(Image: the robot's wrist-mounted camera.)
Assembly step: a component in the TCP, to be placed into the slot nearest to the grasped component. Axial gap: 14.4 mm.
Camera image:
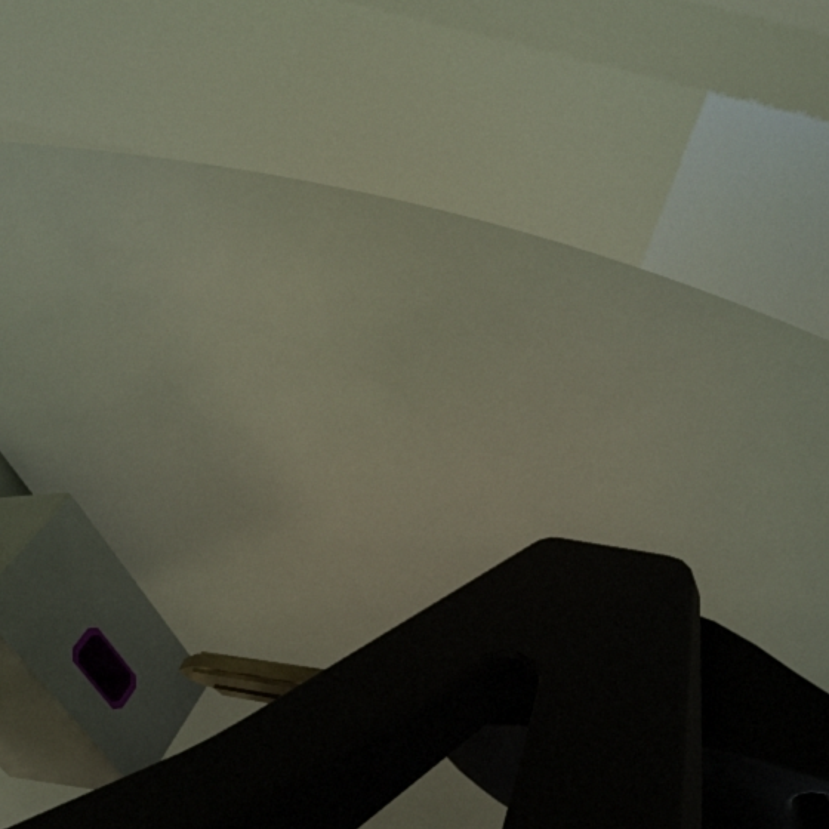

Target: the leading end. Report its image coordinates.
[187, 669]
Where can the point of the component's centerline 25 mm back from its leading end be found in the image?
[351, 696]
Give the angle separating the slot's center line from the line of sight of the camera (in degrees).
41.5
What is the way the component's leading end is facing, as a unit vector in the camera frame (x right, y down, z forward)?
[-0.85, 0.05, 0.52]
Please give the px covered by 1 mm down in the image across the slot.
8.1
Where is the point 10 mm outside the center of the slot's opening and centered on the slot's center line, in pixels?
[160, 671]
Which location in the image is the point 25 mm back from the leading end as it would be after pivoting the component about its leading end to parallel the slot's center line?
[355, 678]
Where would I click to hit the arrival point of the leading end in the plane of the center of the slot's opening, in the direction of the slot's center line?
[106, 665]
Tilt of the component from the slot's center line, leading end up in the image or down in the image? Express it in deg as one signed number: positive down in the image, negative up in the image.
-4.2
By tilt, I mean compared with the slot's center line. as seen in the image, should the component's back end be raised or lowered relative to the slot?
it should be raised.
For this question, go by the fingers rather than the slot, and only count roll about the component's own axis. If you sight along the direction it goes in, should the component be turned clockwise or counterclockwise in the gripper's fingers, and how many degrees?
Clockwise, 13.1 degrees
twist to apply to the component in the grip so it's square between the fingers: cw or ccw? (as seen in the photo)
cw
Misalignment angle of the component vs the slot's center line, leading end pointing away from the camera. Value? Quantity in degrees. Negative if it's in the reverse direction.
+1.1
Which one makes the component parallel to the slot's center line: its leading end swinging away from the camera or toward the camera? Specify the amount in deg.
1.1° toward
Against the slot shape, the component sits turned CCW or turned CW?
CCW
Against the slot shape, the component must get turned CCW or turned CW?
CW
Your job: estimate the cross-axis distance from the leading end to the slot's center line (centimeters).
0.05
